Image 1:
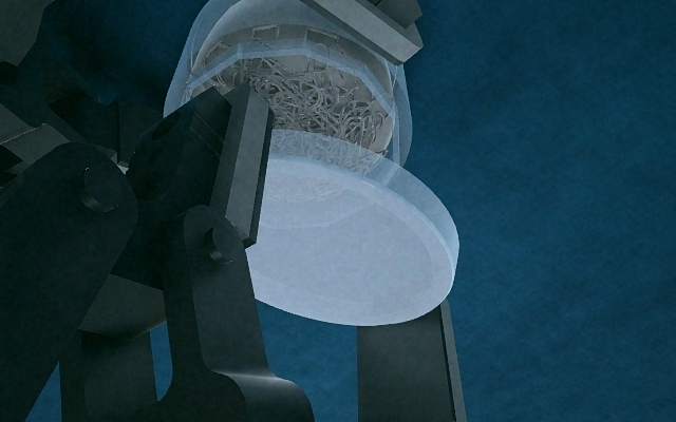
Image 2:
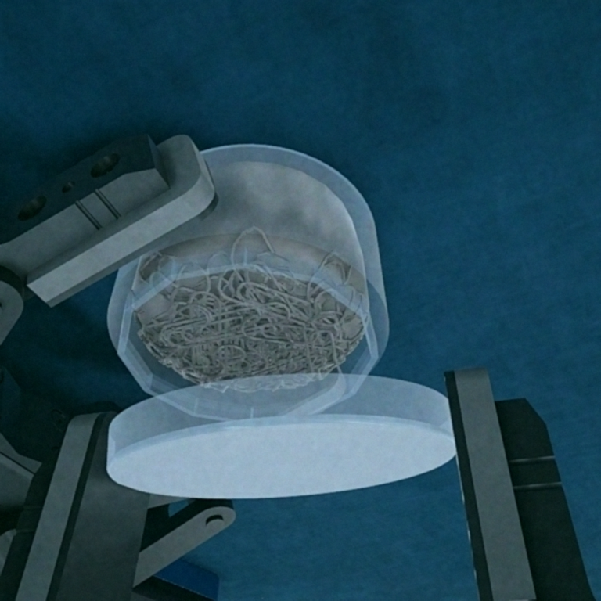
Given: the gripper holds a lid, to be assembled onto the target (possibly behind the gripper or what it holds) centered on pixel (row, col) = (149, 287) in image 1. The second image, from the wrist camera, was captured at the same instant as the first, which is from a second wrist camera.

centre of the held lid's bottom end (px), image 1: (318, 228)
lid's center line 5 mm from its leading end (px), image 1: (312, 247)
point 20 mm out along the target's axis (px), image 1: (282, 209)
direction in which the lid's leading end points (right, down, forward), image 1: [0.25, -0.78, 0.57]
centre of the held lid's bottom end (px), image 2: (282, 429)
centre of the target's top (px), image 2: (248, 355)
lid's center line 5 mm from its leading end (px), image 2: (284, 457)
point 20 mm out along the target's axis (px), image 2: (243, 441)
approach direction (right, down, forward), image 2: [0.00, -0.74, 0.67]
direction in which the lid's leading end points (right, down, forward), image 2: [-0.07, -0.90, 0.43]
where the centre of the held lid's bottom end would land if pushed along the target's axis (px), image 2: (284, 339)
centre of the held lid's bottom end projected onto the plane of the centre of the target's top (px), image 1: (320, 166)
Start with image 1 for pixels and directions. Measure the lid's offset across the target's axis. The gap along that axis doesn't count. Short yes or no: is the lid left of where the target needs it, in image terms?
No
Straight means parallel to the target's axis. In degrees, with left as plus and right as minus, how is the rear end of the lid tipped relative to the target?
+13°
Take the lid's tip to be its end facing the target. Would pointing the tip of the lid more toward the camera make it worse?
Yes
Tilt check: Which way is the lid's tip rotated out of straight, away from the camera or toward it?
The tip is rotated 11° toward the camera.
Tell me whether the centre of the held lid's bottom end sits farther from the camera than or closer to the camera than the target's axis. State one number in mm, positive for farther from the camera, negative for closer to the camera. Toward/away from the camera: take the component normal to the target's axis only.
4.4
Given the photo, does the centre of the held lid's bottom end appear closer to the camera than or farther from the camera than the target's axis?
farther
